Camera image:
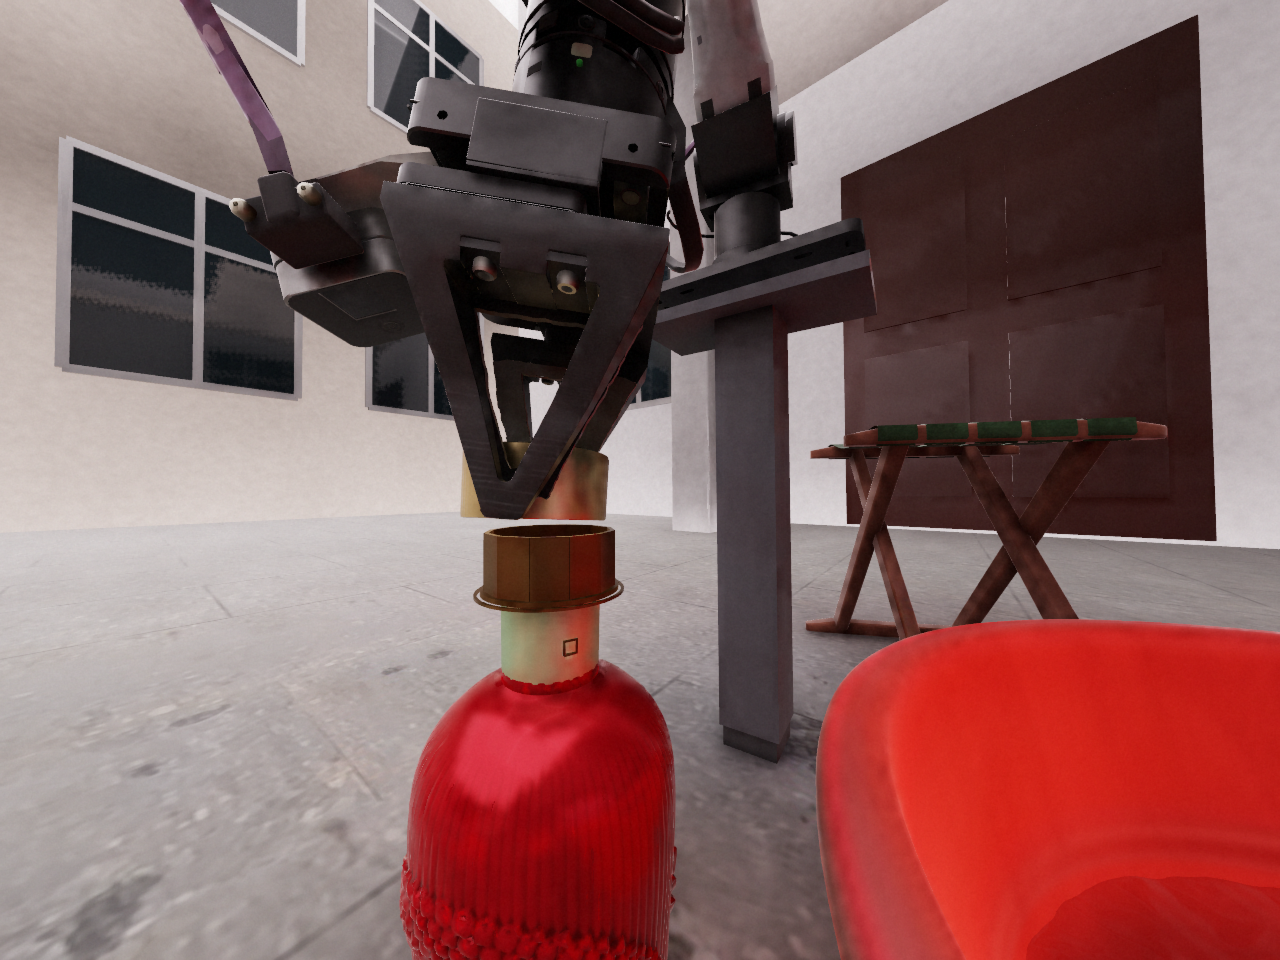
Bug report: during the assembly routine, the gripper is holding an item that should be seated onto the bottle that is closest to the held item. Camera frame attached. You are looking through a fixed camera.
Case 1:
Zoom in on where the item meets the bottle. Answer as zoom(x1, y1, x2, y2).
zoom(380, 360, 700, 680)
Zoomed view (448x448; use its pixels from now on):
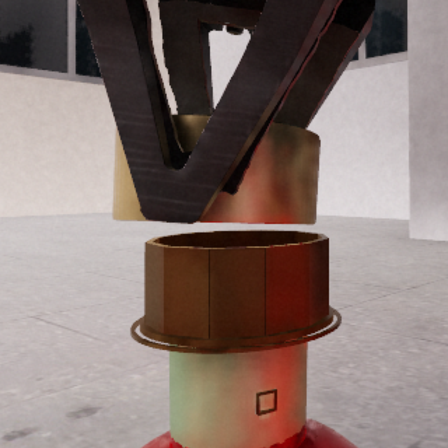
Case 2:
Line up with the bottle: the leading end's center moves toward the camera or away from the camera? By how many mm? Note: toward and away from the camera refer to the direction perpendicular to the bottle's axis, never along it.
Can't tell exactly from this view: somewhere between 12.0 mm toward and 2.0 mm away. I'd look again from closer, or from another side.
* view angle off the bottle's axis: 84°
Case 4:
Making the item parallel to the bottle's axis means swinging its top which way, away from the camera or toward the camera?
toward
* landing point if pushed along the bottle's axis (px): [218, 235]
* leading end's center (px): [218, 222]
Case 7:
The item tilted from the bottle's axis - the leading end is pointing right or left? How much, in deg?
left, 3°
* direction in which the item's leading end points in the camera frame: [-0.02, 0.99, -0.10]
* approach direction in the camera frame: [0.01, 1.00, -0.02]
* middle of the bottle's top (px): [240, 237]
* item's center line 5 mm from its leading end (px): [219, 202]
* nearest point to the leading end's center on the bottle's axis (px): [240, 223]
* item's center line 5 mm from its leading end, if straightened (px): [218, 202]
